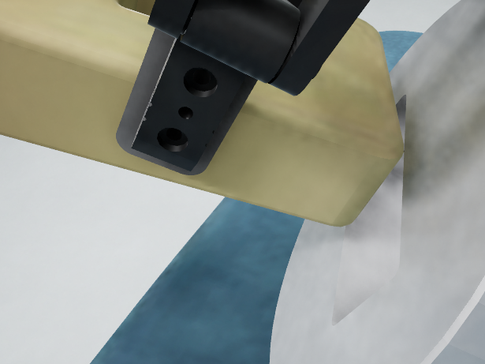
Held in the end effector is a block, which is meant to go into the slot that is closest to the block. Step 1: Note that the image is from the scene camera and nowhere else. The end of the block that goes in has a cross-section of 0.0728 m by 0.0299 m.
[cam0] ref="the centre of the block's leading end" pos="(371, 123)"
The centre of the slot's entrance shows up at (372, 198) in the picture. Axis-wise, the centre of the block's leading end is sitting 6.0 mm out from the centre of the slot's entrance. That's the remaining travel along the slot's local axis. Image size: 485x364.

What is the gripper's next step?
Tilt the block's rear end 8 degrees toward the top of the picture and 4 degrees further from the camera, pivoting on its leading end. Turn it 3 degrees clockwise, as seen from its rear end. Shift the block 20 mm toward the bottom of the picture and 18 mm nearer to the camera. Then guide it straight in.
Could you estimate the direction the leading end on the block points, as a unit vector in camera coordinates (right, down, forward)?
[0.93, 0.27, 0.26]
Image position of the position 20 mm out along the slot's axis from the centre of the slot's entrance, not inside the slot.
(312, 168)
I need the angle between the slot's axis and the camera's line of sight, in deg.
70
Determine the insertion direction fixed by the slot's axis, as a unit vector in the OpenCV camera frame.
[0.88, 0.42, 0.23]
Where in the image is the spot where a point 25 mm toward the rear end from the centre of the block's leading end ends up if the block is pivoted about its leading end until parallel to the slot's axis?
(302, 85)
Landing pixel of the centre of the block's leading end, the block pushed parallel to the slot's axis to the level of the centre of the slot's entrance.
(387, 132)
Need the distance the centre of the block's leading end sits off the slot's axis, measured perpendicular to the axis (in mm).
27
